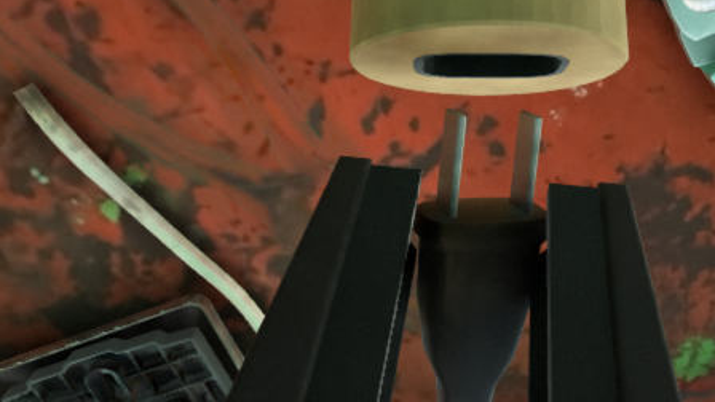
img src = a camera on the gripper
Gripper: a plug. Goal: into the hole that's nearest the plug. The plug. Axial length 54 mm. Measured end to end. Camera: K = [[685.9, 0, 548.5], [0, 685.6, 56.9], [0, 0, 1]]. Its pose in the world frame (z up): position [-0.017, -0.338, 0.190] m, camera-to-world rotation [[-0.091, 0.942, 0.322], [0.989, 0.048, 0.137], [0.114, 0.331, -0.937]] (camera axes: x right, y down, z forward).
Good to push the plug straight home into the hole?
Not yet. Tilt the plug's rear end 7° right and 20° toward the camera, pivoting on its leading end. Move the plug 8.1 mm away from the camera. Then guide it straight in.

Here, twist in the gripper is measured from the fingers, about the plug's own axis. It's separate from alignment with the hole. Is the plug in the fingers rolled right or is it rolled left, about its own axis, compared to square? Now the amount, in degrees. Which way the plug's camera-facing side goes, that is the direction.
right, 23°

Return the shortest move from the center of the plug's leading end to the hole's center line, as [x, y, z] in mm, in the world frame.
[4.6, 0.1, -6.6]

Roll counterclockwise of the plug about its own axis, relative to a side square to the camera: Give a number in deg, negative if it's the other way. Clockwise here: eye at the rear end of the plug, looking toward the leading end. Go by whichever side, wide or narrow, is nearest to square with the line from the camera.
-25

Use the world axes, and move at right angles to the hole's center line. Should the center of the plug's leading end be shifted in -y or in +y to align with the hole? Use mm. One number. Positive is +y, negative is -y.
0.1

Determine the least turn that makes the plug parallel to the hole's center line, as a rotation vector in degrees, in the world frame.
[-2, -20, 5]

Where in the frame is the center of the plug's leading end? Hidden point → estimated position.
x=494, y=112

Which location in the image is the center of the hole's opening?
x=491, y=66

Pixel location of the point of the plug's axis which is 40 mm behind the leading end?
x=469, y=350

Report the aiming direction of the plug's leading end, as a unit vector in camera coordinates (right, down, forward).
[0.11, -0.99, -0.07]

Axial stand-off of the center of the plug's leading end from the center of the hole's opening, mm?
9.7 mm

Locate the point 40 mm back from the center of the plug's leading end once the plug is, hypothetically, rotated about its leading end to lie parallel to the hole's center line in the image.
x=497, y=382

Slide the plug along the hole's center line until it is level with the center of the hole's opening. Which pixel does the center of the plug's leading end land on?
x=493, y=54
